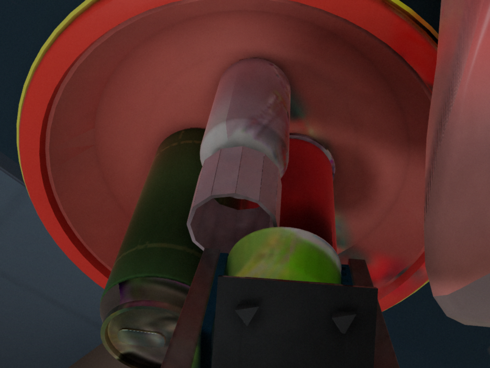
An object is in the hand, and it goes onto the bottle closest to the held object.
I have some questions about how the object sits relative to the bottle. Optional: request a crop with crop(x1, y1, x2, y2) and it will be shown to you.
crop(130, 68, 430, 368)
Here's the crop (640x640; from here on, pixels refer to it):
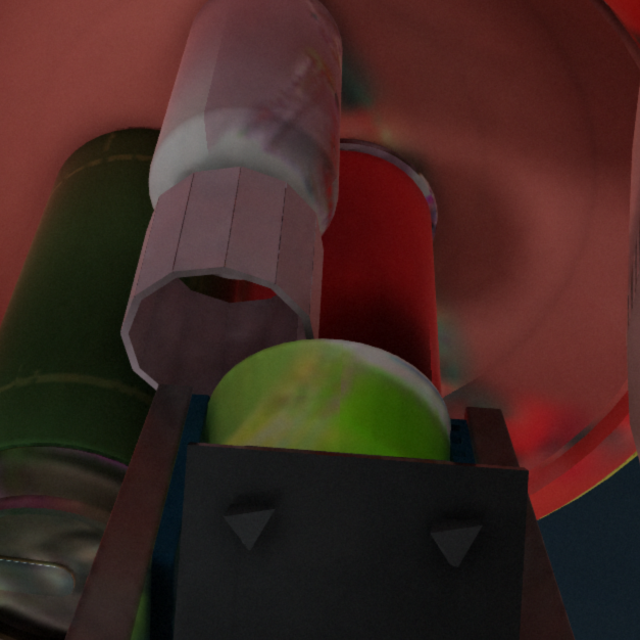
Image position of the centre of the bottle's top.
(218, 343)
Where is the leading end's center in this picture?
(327, 424)
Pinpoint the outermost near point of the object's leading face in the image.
(340, 336)
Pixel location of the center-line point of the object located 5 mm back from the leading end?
(326, 447)
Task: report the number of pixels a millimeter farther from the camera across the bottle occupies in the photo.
4.2
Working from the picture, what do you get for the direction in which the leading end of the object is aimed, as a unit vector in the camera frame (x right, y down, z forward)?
[0.09, -0.63, 0.77]
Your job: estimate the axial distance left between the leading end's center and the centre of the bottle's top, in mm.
14.5 mm
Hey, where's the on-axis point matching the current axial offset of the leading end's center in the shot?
(209, 402)
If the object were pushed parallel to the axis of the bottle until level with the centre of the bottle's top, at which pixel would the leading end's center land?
(330, 365)
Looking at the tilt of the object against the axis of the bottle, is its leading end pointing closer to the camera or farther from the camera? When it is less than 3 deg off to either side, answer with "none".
none
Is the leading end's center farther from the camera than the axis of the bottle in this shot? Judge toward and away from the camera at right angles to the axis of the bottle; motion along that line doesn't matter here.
Yes
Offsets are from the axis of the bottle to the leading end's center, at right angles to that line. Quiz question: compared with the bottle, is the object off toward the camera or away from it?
Away from it
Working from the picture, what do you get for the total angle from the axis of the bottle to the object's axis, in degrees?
1.6 deg
